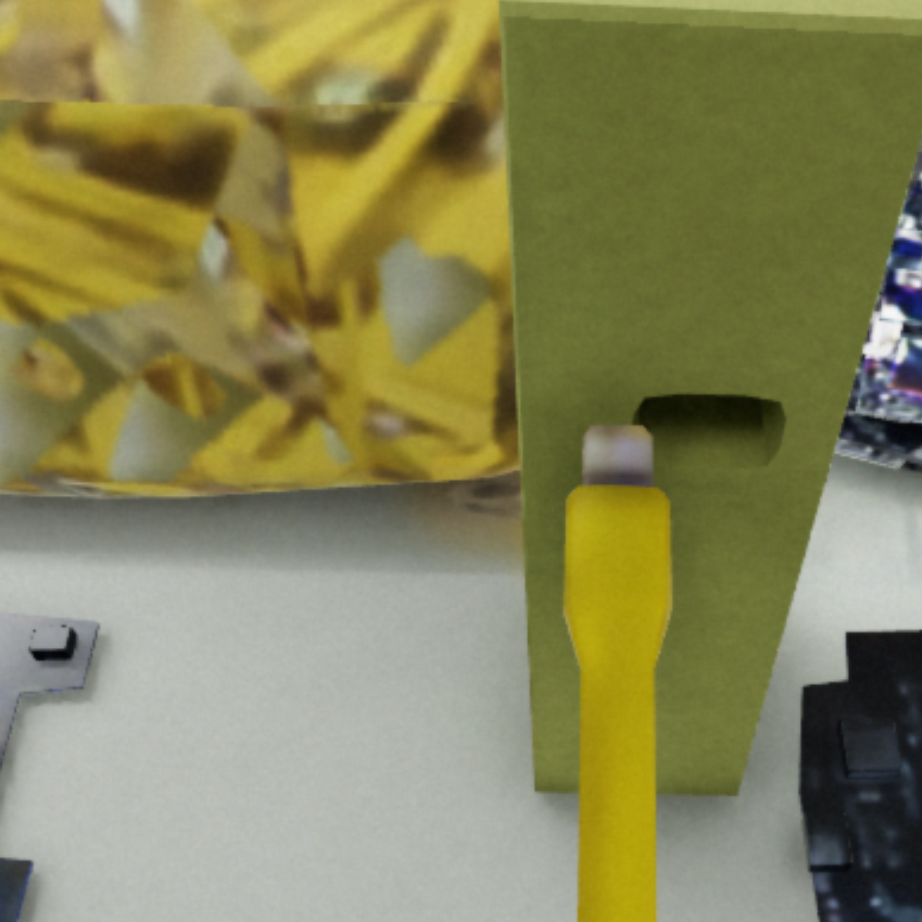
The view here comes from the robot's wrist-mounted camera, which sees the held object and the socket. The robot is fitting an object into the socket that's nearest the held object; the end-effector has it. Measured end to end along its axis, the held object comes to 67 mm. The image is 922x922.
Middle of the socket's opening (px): (707, 433)
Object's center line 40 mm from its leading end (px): (617, 854)
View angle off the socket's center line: 46 deg
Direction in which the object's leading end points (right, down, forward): [0.00, -0.94, 0.35]
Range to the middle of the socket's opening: 12.0 cm
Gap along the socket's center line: 6.2 mm
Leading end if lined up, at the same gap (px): (710, 478)
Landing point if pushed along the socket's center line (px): (617, 382)
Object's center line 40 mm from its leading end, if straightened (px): (617, 819)

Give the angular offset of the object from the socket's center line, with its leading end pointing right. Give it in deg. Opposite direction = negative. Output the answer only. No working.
1

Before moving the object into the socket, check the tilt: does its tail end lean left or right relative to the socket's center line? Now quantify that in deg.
Left, 1 deg

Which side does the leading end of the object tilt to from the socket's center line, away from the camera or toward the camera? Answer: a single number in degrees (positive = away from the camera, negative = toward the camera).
-12

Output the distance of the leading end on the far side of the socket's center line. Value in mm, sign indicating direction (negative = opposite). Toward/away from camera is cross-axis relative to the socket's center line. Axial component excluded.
-7.2

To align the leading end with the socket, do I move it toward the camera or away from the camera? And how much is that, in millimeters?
Away, 7.2 mm
